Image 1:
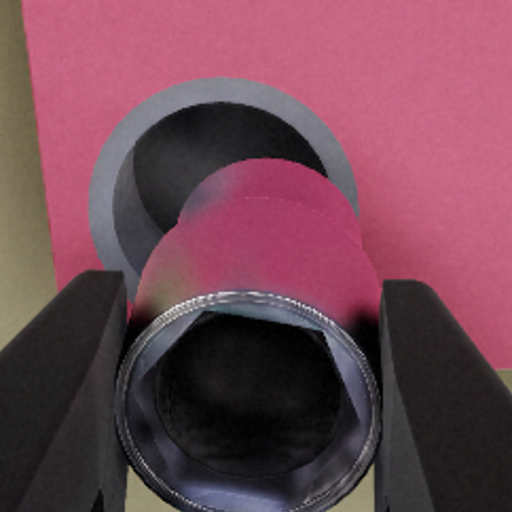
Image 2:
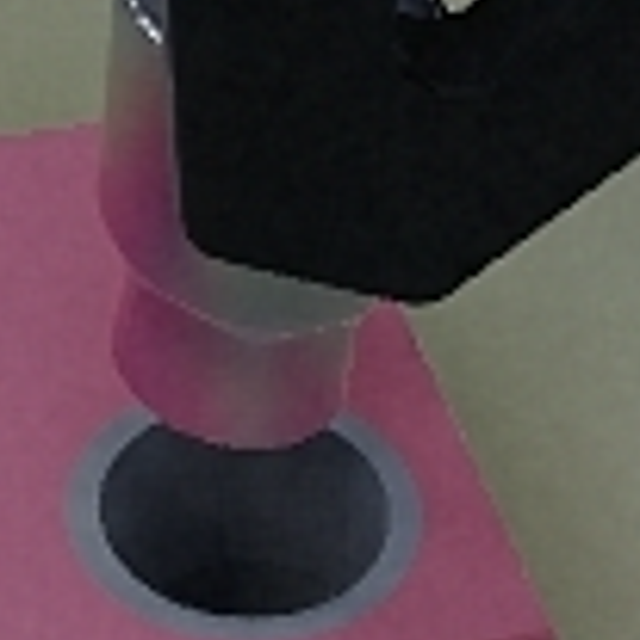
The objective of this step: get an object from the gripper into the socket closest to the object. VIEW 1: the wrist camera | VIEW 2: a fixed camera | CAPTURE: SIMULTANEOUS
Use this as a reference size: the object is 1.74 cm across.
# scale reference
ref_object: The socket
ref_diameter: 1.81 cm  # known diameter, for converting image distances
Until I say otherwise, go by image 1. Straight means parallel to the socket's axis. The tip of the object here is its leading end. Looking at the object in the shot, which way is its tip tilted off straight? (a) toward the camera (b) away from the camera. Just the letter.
a

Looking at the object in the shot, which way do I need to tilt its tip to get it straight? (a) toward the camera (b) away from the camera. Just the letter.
b

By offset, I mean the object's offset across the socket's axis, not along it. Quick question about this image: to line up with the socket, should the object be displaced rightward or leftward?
It should be displaced leftward.

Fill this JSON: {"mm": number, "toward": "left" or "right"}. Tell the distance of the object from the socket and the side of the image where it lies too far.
{"mm": 4, "toward": "right"}
